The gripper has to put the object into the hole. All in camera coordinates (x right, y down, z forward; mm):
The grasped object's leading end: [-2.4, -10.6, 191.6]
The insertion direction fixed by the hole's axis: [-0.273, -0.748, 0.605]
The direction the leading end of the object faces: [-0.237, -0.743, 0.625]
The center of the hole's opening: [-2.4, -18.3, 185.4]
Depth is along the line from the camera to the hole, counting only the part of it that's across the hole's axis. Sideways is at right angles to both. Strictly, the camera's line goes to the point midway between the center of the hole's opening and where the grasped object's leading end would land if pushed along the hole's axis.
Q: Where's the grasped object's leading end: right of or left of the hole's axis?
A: left

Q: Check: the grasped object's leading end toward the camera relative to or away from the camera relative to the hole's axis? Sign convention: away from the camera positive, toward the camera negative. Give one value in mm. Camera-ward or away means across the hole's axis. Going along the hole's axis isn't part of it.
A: 9.3

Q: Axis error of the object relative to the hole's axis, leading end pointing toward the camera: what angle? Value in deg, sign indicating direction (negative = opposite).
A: -2

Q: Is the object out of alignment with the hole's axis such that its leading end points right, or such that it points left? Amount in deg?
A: right, 2°
